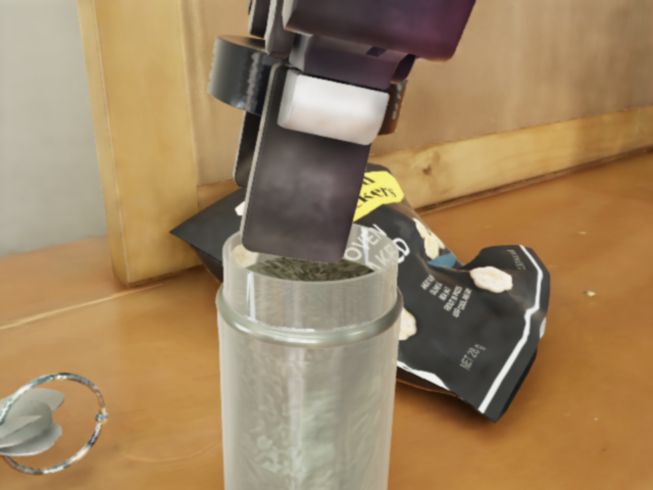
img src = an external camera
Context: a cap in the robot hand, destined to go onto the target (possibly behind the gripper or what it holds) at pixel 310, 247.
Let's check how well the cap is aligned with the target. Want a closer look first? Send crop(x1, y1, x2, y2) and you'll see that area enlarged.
crop(170, 0, 490, 320)
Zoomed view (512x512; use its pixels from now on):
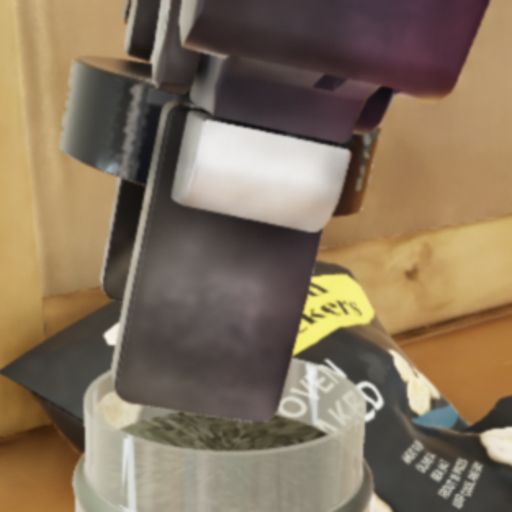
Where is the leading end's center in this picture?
(212,175)
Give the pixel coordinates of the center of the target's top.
(225,396)
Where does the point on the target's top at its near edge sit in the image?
(225,455)
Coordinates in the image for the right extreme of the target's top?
(365,398)
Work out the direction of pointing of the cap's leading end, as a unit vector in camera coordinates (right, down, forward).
[-0.21, 0.92, 0.33]
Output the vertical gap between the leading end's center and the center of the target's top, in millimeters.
28.9 mm
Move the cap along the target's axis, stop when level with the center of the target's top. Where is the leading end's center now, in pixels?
(209,362)
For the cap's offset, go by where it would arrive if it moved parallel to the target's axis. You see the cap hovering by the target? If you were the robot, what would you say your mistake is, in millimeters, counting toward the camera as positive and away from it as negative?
-14.1 mm
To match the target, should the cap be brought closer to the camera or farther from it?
Closer
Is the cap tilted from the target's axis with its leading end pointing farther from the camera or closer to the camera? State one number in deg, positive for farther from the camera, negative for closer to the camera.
-1
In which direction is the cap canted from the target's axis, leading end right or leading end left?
left
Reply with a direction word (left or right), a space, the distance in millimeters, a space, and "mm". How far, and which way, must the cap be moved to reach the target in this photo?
right 2.4 mm
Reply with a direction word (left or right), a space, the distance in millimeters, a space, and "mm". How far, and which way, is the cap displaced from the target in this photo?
left 2.4 mm
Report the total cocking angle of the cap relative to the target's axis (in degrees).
10 deg
